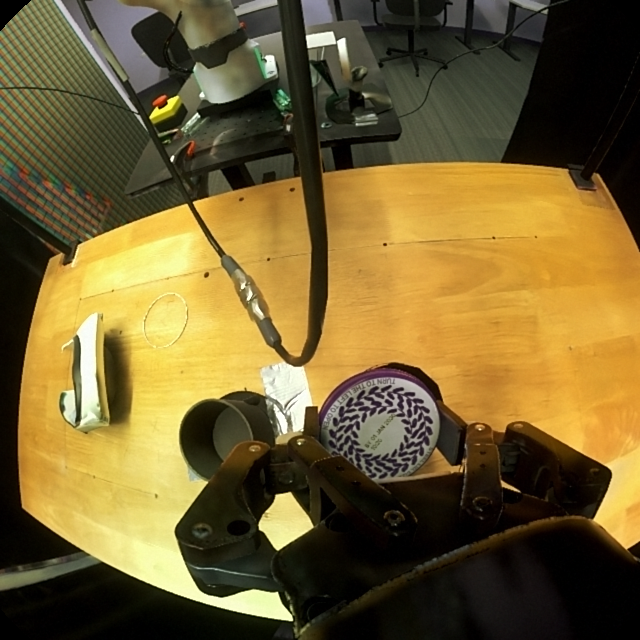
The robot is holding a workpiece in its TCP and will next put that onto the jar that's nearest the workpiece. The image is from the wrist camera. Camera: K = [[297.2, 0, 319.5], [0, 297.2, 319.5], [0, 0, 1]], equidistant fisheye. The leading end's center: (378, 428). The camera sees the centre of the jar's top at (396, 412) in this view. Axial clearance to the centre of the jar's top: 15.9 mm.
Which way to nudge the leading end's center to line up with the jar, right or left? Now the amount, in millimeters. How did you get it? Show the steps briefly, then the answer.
Leading end at (378, 428), jar at (396, 412)
Gap along the axis ≈ 15.9 mm
Pushed straight on, it lands at (378, 427)
Its miss has a component of 18.2 px left
Scale that way ≈ 1.71 px/mm
Offset = 18.2 / 1.71 = 10.6 mm
Final answer: right, 10.6 mm
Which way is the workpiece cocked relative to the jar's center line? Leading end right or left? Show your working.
Leading end at (378, 428)
10 mm back along its center line: (382, 436)
If it were straight, that would be at (378, 429)
The difference has a component of 3.6 px right
At about 2.01 px/mm, that's 3.6 / 2.01 = 1.8 mm
Its tail end leans asin(1.8 / 10) = 10° that way, so its leading end points left
Final answer: left
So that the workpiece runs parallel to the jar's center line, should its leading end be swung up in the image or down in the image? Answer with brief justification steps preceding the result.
Leading end at (378, 428)
10 mm back along its center line: (382, 436)
If it were straight, that would be at (378, 429)
The difference has a component of 7.9 px down in the image
At about 1.97 px/mm, that's 7.9 / 1.97 = 4.0 mm
Its tail end leans asin(4.0 / 10) = 24° that way, so its leading end points up in the image
Final answer: down
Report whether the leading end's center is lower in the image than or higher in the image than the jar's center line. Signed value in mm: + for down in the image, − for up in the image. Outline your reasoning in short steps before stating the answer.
Leading end at (378, 428), jar at (396, 412)
Gap along the axis ≈ 15.9 mm
Pushed straight on, it lands at (378, 427)
Its miss has a component of 14.2 px down in the image
Scale that way ≈ 1.69 px/mm
Offset = 14.2 / 1.69 = 8.4 mm
Final answer: 8.4
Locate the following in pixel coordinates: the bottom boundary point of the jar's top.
(396, 462)
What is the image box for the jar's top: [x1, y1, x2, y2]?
[345, 362, 445, 462]
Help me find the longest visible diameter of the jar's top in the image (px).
101 px
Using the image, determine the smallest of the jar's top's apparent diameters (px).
97 px
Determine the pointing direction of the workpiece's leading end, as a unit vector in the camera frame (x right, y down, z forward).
[-0.02, -0.08, 1.00]
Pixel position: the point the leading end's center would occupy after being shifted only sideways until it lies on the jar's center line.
(398, 411)
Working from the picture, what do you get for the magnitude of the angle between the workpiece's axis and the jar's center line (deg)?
26°
